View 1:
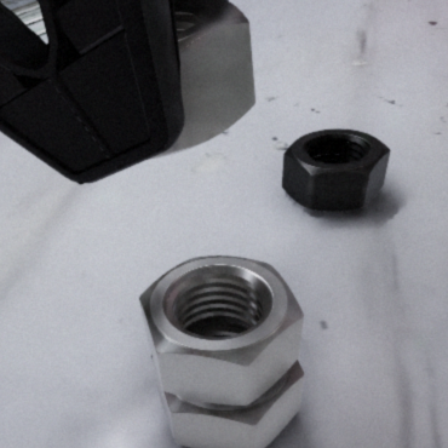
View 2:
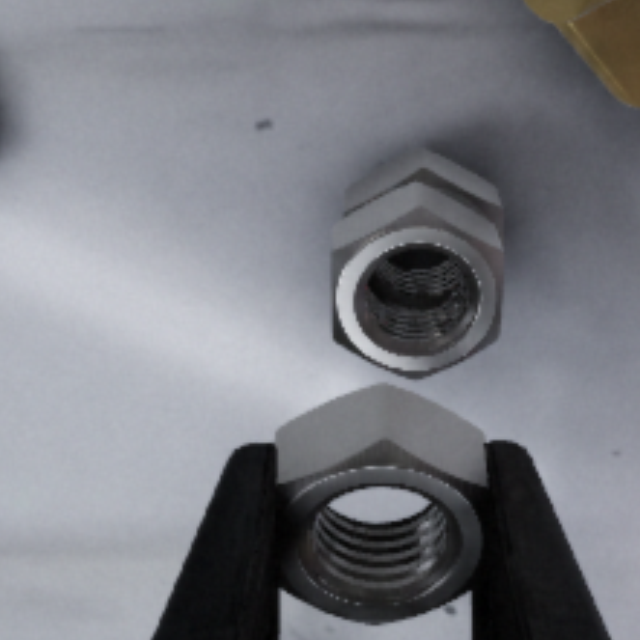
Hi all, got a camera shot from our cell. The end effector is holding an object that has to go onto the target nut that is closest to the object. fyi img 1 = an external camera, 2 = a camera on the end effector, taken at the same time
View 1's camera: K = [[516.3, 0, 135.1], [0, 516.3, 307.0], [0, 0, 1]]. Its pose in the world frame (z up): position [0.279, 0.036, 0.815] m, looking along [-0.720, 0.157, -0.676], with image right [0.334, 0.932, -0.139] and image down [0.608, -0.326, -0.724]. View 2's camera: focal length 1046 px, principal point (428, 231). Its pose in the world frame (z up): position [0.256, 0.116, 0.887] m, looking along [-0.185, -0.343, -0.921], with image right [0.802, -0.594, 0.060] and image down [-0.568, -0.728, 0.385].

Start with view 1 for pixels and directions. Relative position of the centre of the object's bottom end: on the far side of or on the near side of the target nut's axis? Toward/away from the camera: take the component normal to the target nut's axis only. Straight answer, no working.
Far side
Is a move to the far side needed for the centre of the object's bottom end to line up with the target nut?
No
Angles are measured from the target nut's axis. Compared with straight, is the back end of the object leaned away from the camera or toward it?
Away from the camera
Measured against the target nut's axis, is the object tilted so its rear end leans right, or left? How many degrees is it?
Left, 5°
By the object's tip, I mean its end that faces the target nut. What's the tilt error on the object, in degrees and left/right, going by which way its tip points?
5° right
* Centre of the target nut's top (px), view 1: (218, 298)
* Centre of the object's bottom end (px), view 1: (158, 122)
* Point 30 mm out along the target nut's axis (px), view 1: (210, 114)
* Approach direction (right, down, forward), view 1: [0.14, 0.72, 0.68]
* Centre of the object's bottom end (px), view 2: (378, 469)
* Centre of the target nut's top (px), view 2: (416, 300)
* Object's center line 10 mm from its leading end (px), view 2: (379, 532)
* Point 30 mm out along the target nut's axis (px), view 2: (430, 422)
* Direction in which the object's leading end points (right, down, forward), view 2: [-0.05, -0.47, 0.88]
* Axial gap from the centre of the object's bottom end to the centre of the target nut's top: 26.5 mm
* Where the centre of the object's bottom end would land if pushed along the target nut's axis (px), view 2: (375, 356)
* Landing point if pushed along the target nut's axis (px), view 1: (175, 271)
